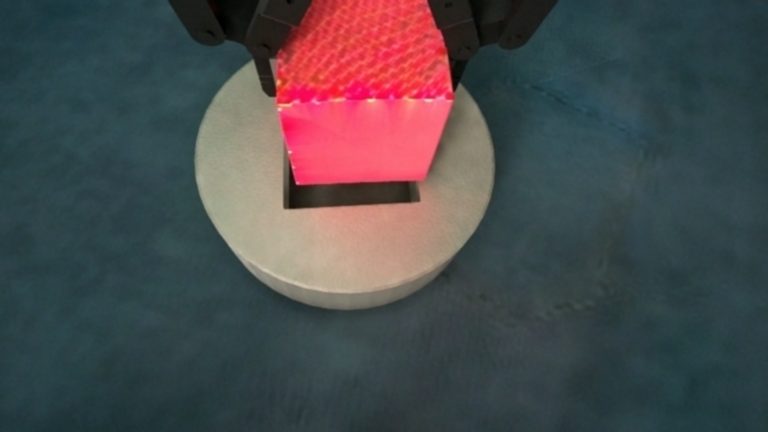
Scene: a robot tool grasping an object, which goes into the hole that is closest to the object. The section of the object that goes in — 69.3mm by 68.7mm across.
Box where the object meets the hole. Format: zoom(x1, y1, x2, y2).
zoom(270, 0, 600, 330)
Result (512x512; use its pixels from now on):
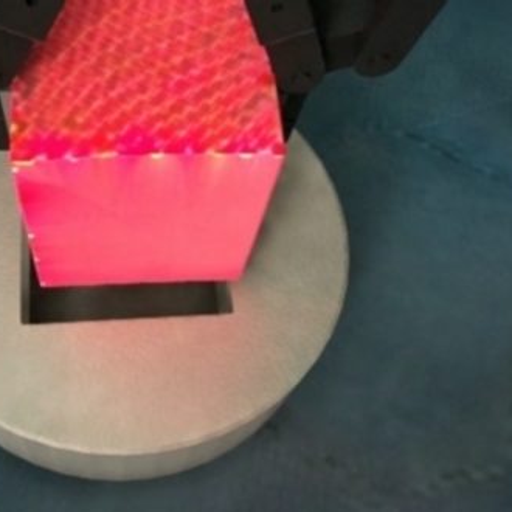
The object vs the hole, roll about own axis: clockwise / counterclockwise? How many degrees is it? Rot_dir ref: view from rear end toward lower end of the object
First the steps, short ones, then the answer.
Across its lower end, its midline runs from [39, 198] to [231, 195]
Matched to the hole, that would run from [39, 199] to [231, 194]
So it's rolled about 1° clockwise
Answer: clockwise, 1°
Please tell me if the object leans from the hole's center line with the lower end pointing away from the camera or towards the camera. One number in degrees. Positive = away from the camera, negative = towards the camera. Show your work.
Lower end at [137, 196]
50 mm back along its center line: [143, 100]
If it were straight, that would be at [142, 96]
The difference has a component of 3.9 px towards the camera
At about 2.73 px/mm, that's 3.9 / 2.73 = 1.4 mm
Its rear end leans asin(1.4 / 50) = 2° that way, so its lower end points away from the camera
Answer: 2
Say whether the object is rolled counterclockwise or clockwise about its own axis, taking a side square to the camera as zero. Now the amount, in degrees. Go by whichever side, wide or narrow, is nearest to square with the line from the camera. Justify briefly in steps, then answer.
Across its lower end, its midline runs from [39, 198] to [231, 195]
Square to the camera, that would run from [40, 189] to [231, 204]
So it's rolled about 7° counterclockwise
Answer: counterclockwise, 7°
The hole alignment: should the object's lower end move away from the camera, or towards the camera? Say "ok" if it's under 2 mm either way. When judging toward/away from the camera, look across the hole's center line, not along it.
towards
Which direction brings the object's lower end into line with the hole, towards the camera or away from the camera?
towards
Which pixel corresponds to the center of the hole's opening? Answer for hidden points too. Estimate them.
[123, 226]
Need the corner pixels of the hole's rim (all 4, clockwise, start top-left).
[19, 144], [211, 141], [236, 314], [20, 324]
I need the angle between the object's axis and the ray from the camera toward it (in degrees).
33°
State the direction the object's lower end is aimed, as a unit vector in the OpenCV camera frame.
[-0.09, 0.36, 0.93]
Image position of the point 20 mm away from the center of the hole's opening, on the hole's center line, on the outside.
[124, 192]
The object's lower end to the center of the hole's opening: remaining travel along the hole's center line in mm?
1.1 mm
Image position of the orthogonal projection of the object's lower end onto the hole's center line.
[123, 224]
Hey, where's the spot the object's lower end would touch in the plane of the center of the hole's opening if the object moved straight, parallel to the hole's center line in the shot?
[136, 198]
